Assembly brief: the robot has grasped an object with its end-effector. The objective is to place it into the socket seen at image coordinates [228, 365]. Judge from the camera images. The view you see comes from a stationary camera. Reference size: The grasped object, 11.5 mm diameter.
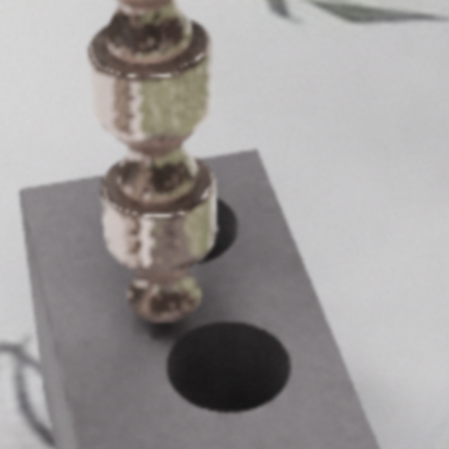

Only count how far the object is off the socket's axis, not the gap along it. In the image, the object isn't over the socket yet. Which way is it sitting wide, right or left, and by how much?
Left, 7 mm
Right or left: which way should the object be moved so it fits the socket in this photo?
right
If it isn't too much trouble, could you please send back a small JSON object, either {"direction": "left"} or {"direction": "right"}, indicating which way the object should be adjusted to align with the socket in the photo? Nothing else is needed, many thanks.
{"direction": "right"}
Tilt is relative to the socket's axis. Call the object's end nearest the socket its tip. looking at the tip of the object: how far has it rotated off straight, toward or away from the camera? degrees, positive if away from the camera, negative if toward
-4.1°
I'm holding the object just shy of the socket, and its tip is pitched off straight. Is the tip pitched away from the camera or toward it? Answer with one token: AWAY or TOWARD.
TOWARD
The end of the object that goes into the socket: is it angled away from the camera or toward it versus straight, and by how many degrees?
Toward the camera, 4.1°
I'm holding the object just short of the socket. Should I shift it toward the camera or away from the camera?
I should shift it toward the camera.
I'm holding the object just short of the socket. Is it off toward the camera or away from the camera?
It's off away from the camera.
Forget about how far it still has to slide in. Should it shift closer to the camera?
Yes
